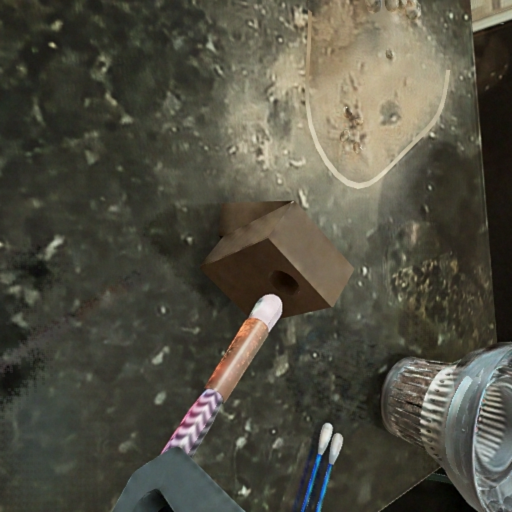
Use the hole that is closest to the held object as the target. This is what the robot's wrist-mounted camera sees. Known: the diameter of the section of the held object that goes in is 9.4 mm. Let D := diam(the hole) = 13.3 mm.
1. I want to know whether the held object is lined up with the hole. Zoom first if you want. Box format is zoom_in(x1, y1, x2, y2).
zoom_in(180, 200, 360, 380)
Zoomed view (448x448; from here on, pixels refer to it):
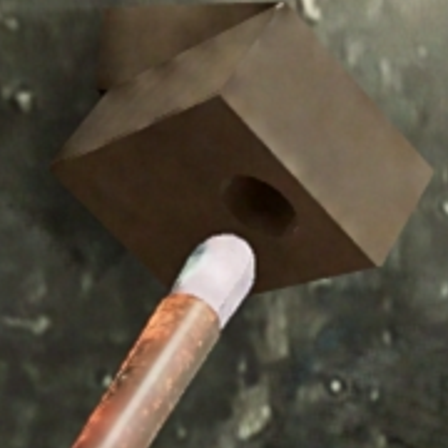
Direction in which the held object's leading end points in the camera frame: [0.42, -0.58, 0.70]
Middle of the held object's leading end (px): (237, 244)
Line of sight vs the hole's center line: 57 deg
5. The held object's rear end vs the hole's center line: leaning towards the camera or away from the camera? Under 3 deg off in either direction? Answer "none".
Towards
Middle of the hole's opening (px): (258, 206)
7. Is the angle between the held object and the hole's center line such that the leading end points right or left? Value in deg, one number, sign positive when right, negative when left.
-1
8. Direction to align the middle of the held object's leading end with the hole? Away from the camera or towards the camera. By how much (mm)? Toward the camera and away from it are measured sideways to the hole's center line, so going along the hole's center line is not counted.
Away, 4.2 mm
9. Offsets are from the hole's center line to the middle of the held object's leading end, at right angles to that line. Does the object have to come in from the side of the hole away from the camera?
No
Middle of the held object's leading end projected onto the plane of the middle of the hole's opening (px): (269, 195)
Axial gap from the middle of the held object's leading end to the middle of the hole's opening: 10.3 mm
